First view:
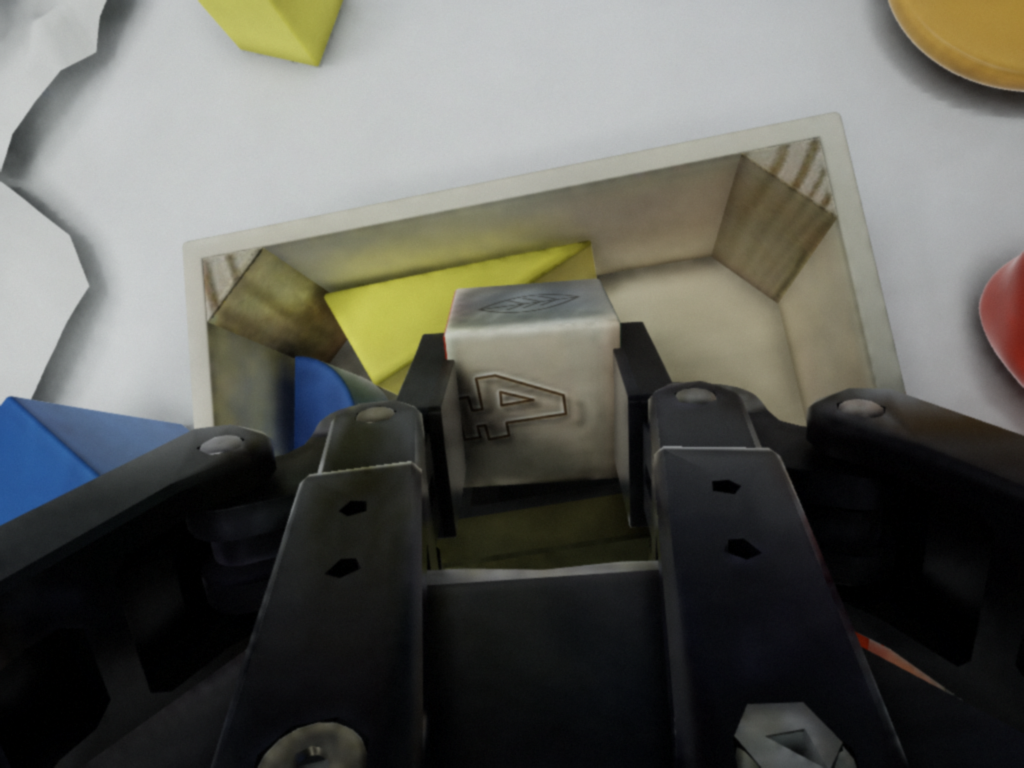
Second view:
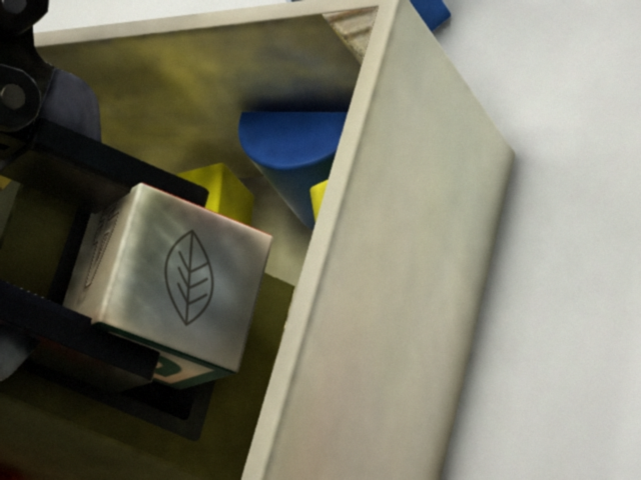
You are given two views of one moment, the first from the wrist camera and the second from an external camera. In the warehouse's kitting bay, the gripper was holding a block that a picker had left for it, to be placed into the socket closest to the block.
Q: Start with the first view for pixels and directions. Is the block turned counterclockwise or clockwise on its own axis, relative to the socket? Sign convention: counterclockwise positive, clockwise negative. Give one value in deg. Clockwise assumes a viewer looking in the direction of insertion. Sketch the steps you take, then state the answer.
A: Across its leading end, its midline runs from (463, 452) to (611, 442)
Matched to the socket, that would run from (464, 450) to (612, 444)
So it's rolled about 4° counterclockwise
So: 4
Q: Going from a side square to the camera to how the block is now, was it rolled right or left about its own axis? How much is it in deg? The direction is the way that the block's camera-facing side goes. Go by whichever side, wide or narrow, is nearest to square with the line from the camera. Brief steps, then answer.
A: Across its leading end, its midline runs from (463, 452) to (611, 442)
Square to the camera, that would run from (463, 452) to (612, 443)
So it's rolled about 1° right
So: Right, 1°
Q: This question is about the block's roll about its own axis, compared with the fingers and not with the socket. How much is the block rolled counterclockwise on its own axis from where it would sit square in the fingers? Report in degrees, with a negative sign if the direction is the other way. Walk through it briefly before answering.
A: Across its leading end, its midline runs from (463, 452) to (611, 442)
Square in the fingers, that would run from (463, 451) to (612, 443)
So it's rolled about 1° counterclockwise
So: 1
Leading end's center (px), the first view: (537, 447)
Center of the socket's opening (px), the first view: (555, 449)
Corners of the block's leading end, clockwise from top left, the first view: (467, 421), (602, 411), (623, 479), (459, 490)
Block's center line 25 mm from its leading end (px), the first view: (530, 327)
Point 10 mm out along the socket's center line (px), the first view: (545, 405)
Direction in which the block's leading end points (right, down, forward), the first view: [0.07, 0.93, 0.37]
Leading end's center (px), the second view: (134, 301)
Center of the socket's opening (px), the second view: (137, 322)
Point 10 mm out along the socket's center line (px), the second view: (156, 308)
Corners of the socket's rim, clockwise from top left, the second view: (88, 224), (225, 286), (187, 421), (43, 361)
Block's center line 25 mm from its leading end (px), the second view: (182, 281)
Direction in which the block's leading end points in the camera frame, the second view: [-0.46, 0.19, 0.87]
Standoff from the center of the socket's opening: 2.5 mm
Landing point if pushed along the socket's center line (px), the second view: (130, 305)
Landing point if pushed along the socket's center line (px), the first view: (540, 458)
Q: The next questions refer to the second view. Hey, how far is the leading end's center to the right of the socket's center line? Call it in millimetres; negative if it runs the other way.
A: -1.8
